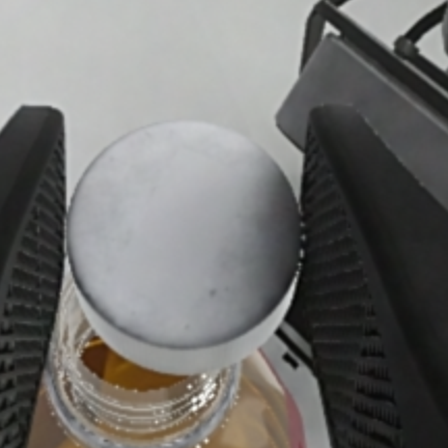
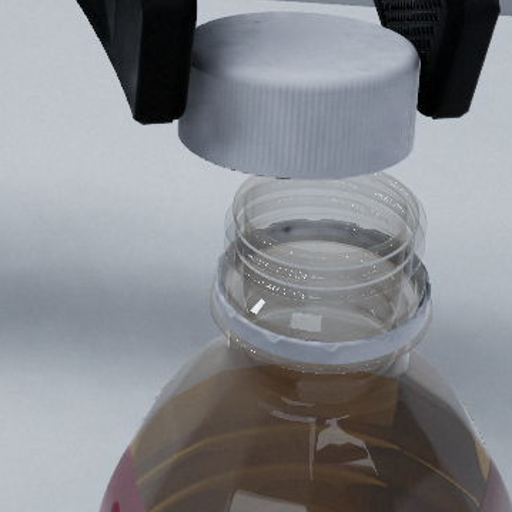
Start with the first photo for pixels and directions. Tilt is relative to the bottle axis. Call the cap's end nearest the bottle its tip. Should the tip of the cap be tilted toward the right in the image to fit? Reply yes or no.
no
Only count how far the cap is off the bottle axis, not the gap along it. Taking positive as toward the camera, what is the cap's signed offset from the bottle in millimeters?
-2.4 mm
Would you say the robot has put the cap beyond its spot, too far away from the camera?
Yes
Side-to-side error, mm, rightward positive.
5.4 mm
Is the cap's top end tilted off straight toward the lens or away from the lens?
Toward the lens, 9 degrees.
